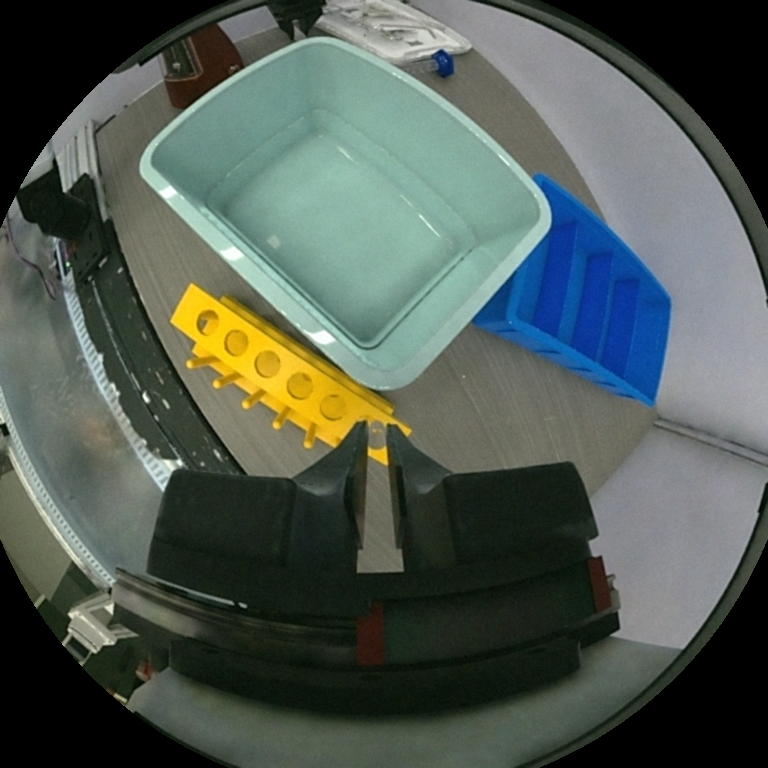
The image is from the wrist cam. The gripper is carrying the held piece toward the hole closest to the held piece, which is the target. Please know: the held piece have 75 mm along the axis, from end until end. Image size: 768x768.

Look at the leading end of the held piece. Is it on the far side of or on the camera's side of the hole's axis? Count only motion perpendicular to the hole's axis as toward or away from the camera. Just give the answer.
Camera's side

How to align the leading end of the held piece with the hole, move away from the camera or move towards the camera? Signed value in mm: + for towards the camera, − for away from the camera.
-2.6

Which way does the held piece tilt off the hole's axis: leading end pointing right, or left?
Right

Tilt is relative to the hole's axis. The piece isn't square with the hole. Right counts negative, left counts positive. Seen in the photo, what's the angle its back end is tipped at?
3°

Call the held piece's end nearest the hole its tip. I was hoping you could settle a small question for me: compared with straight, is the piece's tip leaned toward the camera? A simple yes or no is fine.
No

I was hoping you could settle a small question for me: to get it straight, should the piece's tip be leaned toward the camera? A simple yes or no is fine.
Yes

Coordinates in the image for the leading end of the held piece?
[377, 427]

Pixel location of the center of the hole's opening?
[366, 428]

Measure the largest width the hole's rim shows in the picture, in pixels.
26 px

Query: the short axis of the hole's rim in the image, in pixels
25 px

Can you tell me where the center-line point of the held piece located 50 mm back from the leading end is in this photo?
[376, 433]

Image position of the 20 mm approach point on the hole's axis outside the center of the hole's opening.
[368, 436]

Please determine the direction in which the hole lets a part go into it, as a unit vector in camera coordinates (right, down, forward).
[-0.16, -0.16, 0.97]

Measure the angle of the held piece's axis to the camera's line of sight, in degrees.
5°

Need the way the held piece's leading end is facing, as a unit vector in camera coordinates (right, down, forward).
[-0.02, 0.07, 1.00]

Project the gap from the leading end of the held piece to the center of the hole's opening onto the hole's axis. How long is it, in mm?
Hard to tell from this far: about 11 to 36 mm. A closer look would help.

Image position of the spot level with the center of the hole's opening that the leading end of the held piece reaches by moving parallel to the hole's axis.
[374, 421]

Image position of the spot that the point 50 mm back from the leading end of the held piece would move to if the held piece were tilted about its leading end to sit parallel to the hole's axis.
[388, 451]

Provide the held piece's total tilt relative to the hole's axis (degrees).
15°

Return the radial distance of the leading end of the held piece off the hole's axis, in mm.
8.8 mm
